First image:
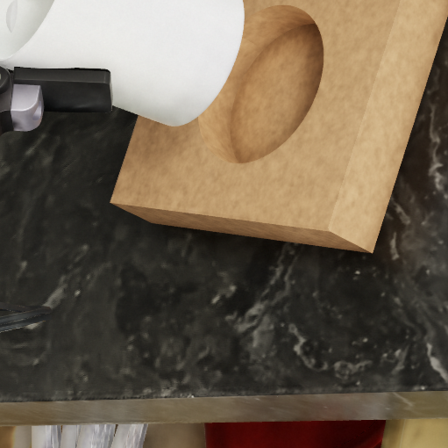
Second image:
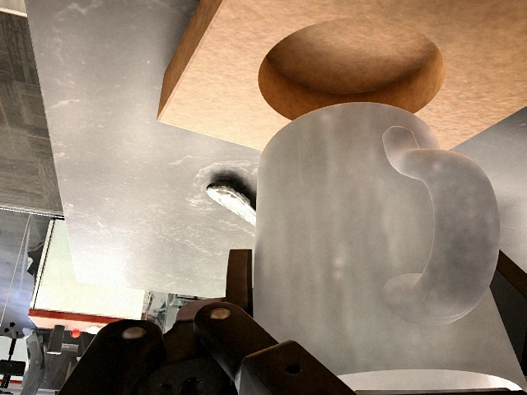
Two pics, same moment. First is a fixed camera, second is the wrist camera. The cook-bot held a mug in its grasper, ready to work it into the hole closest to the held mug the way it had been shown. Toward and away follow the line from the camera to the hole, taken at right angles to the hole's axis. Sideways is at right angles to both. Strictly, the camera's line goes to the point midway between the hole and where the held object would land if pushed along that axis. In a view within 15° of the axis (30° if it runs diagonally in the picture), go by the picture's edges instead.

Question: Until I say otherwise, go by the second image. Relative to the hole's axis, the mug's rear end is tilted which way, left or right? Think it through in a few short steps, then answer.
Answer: Leading end at (346, 164)
50 mm back along its center line: (365, 291)
If it were straight, that would be at (348, 302)
The difference has a component of 16.6 px right
At about 3.26 px/mm, that's 16.6 / 3.26 = 5.1 mm
Its rear end leans asin(5.1 / 50) = 6° that way, so its leading end points left
Answer: right

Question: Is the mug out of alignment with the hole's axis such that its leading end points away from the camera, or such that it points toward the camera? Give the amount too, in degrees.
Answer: away, 11°
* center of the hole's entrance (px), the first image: (259, 83)
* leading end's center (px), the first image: (201, 54)
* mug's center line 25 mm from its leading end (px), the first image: (150, 31)
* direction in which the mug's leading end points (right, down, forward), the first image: [0.80, 0.28, 0.52]
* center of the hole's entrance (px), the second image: (348, 83)
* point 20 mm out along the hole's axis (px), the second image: (349, 127)
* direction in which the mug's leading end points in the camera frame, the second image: [-0.02, -0.81, 0.59]
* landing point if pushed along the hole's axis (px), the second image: (346, 82)
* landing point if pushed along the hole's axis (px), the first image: (259, 86)

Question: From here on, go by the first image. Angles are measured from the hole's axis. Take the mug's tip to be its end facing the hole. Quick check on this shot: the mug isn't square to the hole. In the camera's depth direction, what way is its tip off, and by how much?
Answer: Toward the camera, 12°

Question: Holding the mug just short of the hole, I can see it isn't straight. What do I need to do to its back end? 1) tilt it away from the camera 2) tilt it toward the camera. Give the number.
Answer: 2

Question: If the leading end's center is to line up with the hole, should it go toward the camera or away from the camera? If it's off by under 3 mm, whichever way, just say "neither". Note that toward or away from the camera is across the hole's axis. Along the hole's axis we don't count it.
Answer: neither

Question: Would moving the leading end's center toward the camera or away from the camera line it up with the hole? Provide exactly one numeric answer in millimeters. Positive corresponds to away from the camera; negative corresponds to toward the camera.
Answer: 0.5
